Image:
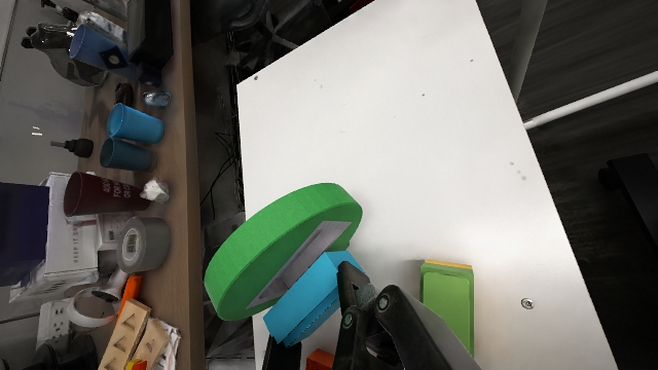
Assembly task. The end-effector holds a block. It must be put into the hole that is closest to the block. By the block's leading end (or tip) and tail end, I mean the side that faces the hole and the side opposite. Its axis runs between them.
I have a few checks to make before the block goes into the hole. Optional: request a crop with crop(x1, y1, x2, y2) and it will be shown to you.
crop(190, 190, 360, 360)
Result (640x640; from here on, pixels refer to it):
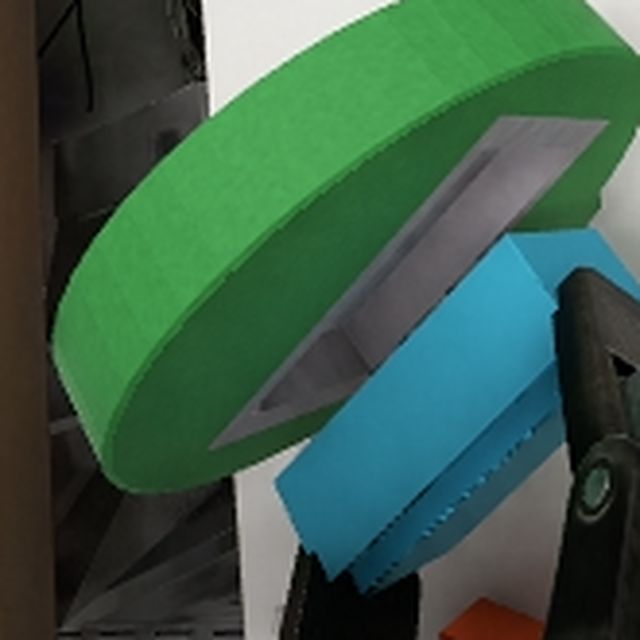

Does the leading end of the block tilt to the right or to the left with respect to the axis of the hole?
Right

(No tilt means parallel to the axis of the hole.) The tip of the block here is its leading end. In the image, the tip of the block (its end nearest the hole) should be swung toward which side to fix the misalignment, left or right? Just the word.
left

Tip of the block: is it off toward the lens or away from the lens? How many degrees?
Away from the lens, 3°

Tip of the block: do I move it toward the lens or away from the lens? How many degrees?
Toward the lens, 3°

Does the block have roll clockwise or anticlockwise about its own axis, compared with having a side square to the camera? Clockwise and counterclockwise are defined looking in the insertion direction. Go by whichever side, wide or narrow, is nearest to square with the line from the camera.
Anticlockwise

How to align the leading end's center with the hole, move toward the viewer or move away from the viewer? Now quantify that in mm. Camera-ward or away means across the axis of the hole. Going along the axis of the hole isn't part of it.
Hard to tell from this view: probably between 1.0 mm toward and 10.0 mm away. A closer look or another angle would help.

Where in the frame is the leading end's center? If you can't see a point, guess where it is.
(440, 349)

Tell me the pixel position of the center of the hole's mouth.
(420, 275)

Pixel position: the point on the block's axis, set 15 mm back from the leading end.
(485, 424)

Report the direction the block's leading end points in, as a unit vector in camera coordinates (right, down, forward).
[-0.57, -0.65, 0.51]

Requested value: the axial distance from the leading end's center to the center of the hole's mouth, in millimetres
14.3

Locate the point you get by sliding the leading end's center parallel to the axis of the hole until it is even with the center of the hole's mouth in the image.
(396, 286)
